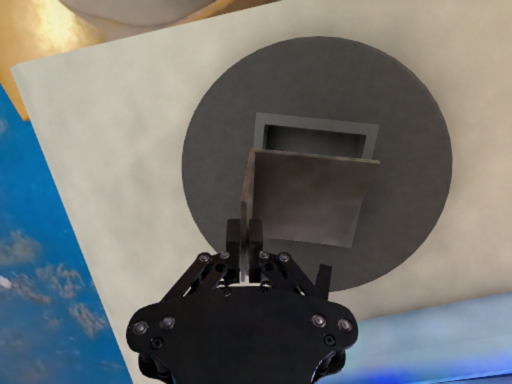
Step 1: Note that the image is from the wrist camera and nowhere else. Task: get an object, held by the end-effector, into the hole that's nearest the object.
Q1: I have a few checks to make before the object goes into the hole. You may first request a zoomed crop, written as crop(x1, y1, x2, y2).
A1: crop(180, 10, 440, 270)
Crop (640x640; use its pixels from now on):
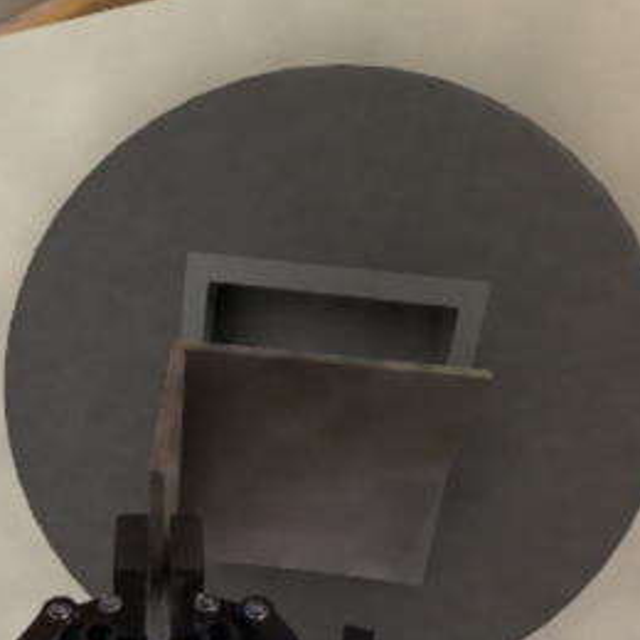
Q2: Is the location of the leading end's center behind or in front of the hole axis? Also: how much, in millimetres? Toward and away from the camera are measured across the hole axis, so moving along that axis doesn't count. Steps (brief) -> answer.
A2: Leading end at (302, 472), hole at (310, 427)
Gap along the axis ≈ 42.4 mm
Pushed straight in, it lands at (304, 424)
Its miss has a component of 2.8 px toward the viewer
Scale that way ≈ 3.01 px/mm
Offset = 2.8 / 3.01 = 0.9 mm
Answer: 0.9 mm in front
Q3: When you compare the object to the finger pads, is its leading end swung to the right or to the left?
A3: right
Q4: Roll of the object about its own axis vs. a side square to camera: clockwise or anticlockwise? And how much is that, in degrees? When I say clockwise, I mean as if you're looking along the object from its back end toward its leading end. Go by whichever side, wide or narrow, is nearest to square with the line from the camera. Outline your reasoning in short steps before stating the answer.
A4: Across its leading end, its midline runs from (170, 459) to (437, 487)
Square to the camera, that would run from (171, 473) to (442, 472)
So it's rolled about 9° clockwise
Answer: 9 degrees clockwise
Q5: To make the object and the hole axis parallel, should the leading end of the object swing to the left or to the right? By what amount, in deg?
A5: 2 degrees right
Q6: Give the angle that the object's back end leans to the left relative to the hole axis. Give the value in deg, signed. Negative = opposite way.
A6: -2
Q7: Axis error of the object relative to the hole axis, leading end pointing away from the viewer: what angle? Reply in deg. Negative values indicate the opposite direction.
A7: -27
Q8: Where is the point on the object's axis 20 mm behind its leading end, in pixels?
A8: (303, 534)
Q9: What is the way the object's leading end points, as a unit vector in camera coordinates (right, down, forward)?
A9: [0.10, -0.72, 0.69]
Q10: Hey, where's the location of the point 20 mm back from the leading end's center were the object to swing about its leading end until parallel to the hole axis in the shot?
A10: (301, 503)
